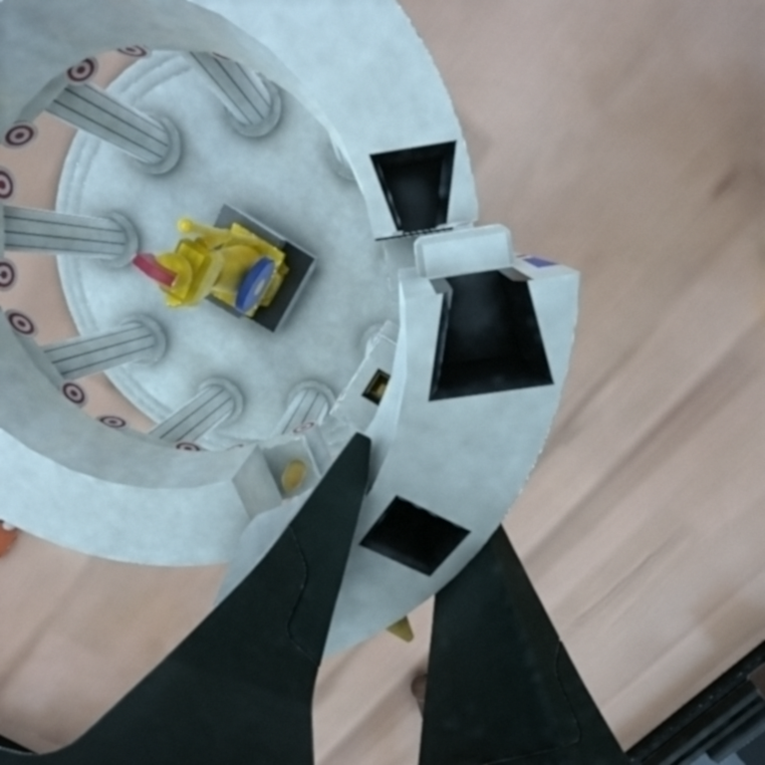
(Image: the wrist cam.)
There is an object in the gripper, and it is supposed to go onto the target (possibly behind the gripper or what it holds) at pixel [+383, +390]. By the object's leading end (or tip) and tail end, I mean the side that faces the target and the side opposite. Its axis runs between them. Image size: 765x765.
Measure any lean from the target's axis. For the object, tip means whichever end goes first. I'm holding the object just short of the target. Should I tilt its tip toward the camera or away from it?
Away from the camera.

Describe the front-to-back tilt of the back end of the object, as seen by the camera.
Leaning away from the camera

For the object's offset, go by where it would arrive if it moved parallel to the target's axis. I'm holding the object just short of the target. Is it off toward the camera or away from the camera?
It's off away from the camera.
